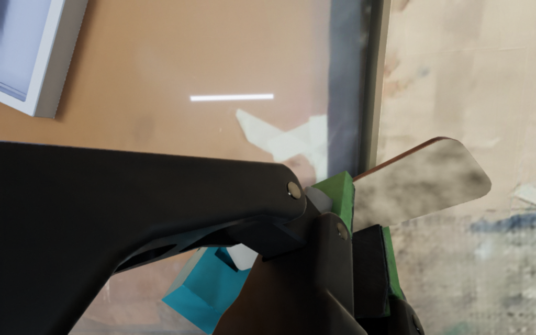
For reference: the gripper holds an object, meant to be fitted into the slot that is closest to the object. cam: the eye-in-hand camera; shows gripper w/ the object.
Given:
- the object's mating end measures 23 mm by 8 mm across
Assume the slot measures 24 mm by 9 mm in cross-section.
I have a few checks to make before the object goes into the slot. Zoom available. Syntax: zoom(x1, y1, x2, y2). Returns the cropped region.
zoom(180, 230, 280, 330)
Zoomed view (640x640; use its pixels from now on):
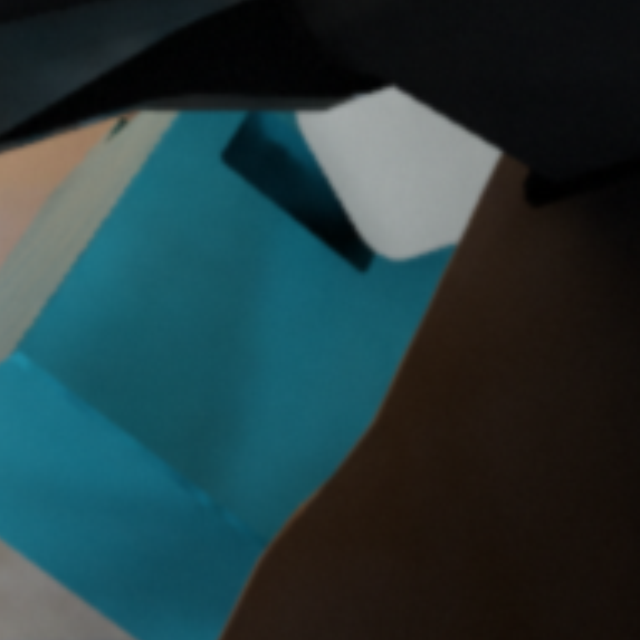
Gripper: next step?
Swing the object's tail end 6.8° up in the image, pivoting on its leading end. Roll it 18.6° counterclockwise, as seen from its tail end. Shift the object 0.5 mm up in the image. Then guide it straight in.
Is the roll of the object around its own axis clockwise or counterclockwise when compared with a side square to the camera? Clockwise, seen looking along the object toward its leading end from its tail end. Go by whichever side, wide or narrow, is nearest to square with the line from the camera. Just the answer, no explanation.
Counterclockwise
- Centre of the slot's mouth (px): (309, 186)
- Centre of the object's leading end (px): (349, 164)
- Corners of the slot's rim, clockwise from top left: (255, 99), (395, 212), (365, 275), (218, 158)
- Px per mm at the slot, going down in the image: 8.2
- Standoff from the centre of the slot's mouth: 9.8 mm
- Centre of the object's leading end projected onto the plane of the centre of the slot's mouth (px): (311, 189)
